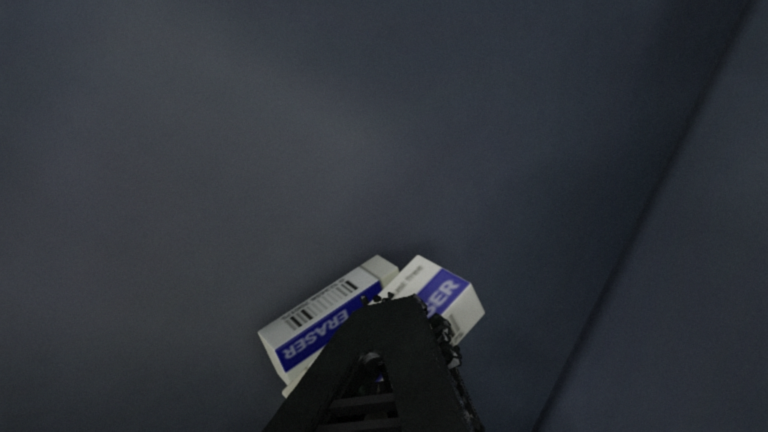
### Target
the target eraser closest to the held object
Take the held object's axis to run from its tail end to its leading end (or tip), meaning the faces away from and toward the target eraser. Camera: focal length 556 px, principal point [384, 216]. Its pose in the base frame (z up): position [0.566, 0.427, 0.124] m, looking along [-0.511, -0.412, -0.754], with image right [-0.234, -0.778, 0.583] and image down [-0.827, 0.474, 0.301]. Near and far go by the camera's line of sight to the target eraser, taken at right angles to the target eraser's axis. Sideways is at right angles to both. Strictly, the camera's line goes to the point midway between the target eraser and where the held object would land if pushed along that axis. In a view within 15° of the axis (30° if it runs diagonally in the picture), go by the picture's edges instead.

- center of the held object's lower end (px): [362, 332]
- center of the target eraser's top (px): [348, 328]
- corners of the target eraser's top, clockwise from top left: [272, 350], [399, 265], [411, 311], [294, 395]
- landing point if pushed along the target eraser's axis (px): [307, 286]

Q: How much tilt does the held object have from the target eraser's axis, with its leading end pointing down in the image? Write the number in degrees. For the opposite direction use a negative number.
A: +1

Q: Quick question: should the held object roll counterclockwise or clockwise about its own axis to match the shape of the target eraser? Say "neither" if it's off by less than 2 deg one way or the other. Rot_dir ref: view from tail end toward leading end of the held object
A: clockwise

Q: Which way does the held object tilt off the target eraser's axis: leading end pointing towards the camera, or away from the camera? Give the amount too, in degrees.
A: towards, 1 deg

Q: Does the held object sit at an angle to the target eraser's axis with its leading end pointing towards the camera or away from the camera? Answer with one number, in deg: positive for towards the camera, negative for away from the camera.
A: +1

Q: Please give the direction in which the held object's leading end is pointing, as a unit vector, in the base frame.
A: [0.01, 0.03, -1.00]

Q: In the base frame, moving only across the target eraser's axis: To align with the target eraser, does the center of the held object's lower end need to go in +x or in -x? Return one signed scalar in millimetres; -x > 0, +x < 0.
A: +20

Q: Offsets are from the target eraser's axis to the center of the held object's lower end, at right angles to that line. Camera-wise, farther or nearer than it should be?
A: Nearer

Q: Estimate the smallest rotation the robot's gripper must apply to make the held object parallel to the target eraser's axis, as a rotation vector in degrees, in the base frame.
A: [-1, 1, 0]

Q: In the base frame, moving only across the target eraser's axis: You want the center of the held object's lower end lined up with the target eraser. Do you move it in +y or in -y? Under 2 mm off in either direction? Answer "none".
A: -y
